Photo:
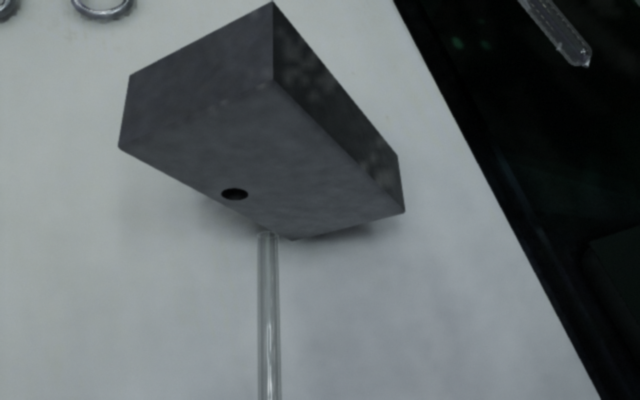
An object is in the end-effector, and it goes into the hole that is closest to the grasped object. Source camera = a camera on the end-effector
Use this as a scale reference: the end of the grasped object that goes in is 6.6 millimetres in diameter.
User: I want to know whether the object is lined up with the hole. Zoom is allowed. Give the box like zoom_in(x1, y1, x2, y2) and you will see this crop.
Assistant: zoom_in(200, 150, 380, 330)
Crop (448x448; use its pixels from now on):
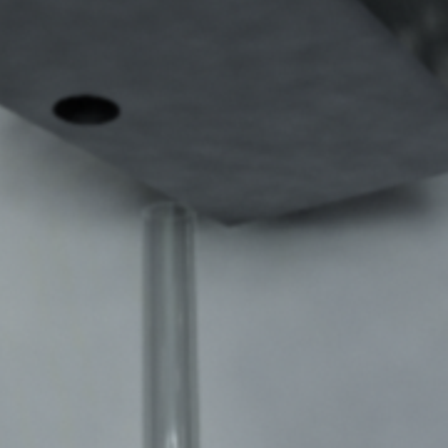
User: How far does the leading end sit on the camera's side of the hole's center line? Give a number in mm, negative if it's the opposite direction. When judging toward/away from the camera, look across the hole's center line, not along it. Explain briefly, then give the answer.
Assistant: Leading end at [168, 211], hole at [86, 110]
Gap along the axis ≈ 10.7 mm
Pushed straight in, it lands at [168, 134]
Its miss has a component of 22.8 px away from the camera
Scale that way ≈ 3.46 px/mm
Offset = 22.8 / 3.46 = 6.6 mm
=> -6.6
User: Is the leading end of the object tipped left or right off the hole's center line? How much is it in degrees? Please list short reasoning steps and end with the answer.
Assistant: Leading end at [168, 211]
20 mm back along its center line: [170, 369]
If it were straight, that would be at [168, 369]
The difference has a component of 2.2 px right
At about 8.51 px/mm, that's 2.2 / 8.51 = 0.3 mm
Its rear end leans asin(0.3 / 20) = 1° that way, so its leading end points left
=> left, 1 degree
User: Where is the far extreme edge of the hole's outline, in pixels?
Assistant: [87, 125]
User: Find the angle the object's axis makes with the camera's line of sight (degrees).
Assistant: 69 degrees
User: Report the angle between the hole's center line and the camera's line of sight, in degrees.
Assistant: 63 degrees
